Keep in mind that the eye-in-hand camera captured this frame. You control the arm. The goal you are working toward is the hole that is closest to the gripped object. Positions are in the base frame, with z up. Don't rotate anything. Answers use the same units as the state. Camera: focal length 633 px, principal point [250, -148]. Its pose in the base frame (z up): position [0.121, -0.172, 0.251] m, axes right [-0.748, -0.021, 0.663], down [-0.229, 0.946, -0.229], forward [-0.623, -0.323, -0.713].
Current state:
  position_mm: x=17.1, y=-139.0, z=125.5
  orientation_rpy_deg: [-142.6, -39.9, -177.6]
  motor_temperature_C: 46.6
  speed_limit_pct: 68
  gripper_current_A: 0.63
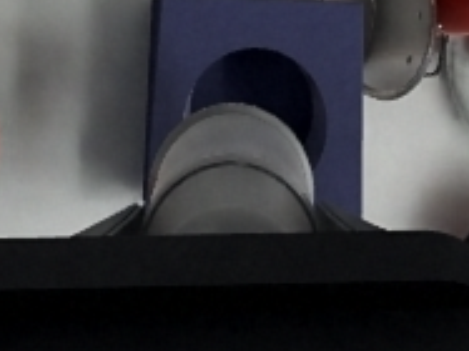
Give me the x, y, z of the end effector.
x=17.1, y=-139.0, z=125.5
